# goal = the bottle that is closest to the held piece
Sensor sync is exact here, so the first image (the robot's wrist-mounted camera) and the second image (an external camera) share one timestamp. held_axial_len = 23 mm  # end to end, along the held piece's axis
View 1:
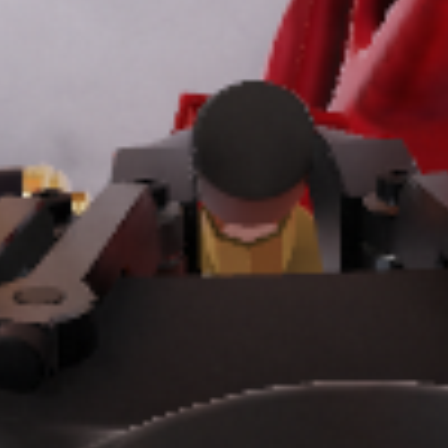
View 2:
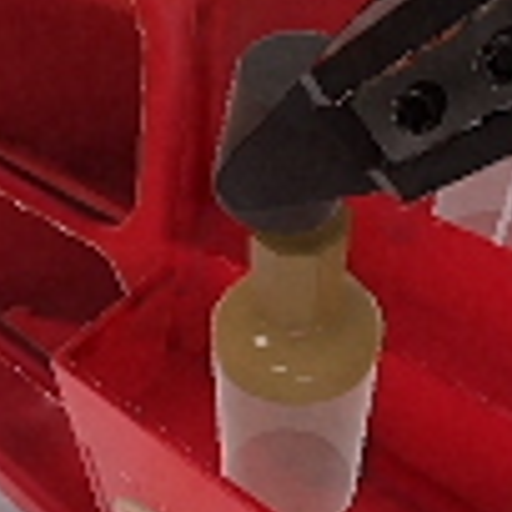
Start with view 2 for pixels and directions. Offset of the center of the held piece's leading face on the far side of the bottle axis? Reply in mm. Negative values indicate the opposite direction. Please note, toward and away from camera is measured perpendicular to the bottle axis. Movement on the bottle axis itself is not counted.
+3.0
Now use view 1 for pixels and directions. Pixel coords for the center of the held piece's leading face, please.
(249, 171)
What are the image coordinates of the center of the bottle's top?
(247, 207)
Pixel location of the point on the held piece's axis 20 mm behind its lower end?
(253, 143)
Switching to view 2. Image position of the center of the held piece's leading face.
(274, 190)
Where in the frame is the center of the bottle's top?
(299, 221)
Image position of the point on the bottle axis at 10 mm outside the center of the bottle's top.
(302, 174)
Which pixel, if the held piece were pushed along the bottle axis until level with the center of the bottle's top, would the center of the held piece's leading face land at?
(274, 211)
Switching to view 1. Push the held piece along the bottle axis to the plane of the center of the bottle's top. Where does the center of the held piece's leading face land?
(250, 182)
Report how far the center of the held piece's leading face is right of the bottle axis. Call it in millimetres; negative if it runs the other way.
+0.9
